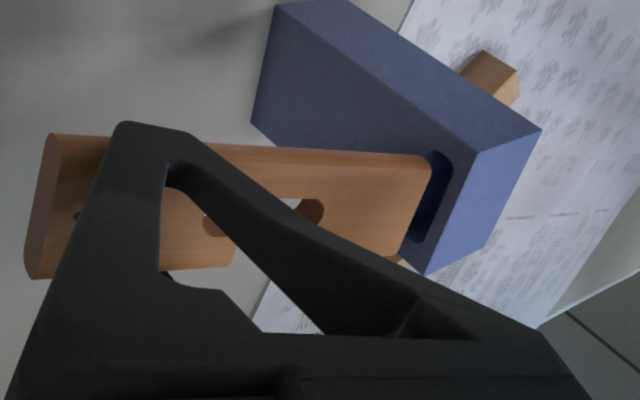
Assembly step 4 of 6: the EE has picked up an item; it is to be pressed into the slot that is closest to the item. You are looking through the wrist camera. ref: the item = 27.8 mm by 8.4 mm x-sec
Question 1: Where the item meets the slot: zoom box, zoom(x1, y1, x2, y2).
zoom(100, 10, 490, 400)
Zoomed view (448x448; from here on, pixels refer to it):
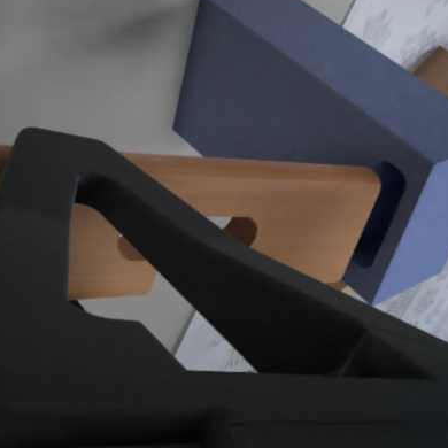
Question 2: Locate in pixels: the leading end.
(348, 225)
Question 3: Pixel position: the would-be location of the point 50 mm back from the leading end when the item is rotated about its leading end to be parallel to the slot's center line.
(171, 295)
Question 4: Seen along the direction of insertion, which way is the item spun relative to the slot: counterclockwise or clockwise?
It's spun counterclockwise.
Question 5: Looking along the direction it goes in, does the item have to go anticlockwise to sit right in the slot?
No
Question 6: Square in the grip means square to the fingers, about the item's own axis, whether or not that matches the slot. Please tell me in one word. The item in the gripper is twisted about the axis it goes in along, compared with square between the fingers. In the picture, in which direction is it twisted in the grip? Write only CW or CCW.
CCW
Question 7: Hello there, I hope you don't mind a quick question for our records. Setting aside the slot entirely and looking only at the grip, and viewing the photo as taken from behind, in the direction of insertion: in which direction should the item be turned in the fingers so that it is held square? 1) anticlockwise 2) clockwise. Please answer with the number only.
2
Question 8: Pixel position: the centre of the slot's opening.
(373, 216)
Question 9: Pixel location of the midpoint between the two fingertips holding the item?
(39, 213)
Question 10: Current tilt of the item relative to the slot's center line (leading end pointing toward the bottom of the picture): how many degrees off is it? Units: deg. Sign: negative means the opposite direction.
14
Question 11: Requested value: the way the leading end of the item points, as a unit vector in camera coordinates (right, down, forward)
[0.76, 0.00, 0.65]
